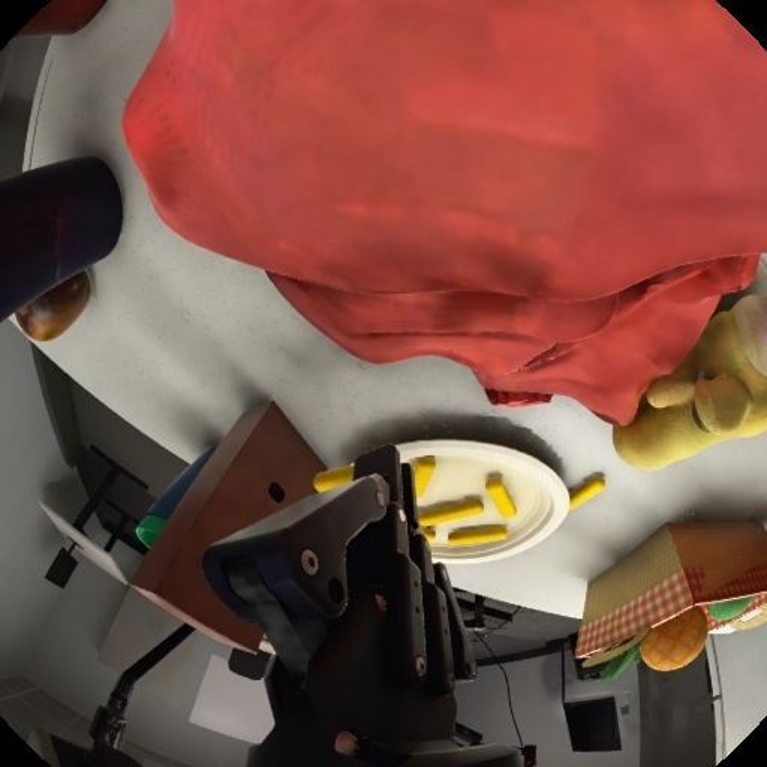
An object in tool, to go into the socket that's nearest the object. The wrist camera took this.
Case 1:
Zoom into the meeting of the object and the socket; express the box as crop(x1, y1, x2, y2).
crop(240, 390, 400, 550)
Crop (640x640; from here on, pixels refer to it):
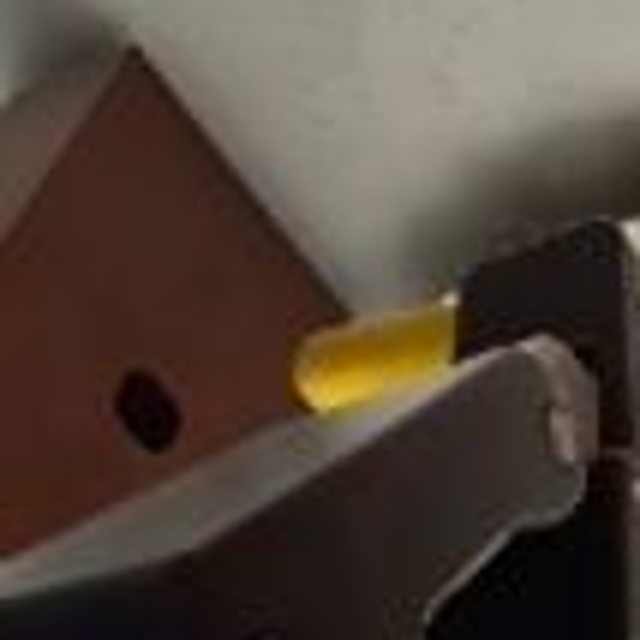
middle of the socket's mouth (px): (148, 411)
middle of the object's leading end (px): (312, 381)
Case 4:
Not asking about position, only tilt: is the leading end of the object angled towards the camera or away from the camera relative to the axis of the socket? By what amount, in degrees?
towards, 2 deg
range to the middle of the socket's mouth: 21.6 cm
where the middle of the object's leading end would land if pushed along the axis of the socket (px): (126, 412)
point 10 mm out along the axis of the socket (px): (194, 403)
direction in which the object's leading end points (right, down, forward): [-0.87, 0.31, 0.37]
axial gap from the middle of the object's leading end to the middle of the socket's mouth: 36 mm
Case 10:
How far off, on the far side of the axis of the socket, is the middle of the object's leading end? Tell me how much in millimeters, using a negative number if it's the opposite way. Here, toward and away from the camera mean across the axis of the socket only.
-5
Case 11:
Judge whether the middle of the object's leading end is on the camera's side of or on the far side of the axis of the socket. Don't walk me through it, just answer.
camera's side
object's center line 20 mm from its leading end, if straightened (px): (435, 358)
